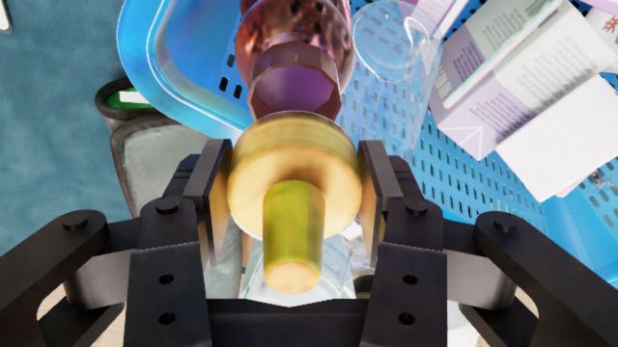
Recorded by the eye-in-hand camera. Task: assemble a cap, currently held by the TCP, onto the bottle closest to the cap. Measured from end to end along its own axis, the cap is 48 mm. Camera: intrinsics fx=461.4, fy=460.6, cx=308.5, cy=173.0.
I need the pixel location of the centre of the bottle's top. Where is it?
(294, 103)
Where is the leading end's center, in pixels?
(295, 161)
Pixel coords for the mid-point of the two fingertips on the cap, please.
(294, 174)
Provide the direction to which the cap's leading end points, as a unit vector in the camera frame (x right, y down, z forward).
[-0.01, -0.64, 0.77]
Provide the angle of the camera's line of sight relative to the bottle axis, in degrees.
34°
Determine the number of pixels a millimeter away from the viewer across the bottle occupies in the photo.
2.2
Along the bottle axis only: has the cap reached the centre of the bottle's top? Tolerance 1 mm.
No
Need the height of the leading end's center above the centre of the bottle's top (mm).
29.6 mm
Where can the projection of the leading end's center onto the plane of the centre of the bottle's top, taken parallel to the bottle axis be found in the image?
(295, 109)
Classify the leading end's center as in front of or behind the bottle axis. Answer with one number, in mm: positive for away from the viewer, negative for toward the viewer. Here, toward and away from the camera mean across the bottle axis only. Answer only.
2.5
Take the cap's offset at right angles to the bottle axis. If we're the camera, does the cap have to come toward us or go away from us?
toward us
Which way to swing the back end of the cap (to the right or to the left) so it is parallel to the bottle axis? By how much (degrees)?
Right, 1°
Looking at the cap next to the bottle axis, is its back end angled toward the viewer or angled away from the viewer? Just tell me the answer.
Toward
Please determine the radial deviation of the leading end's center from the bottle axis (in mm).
2.5 mm
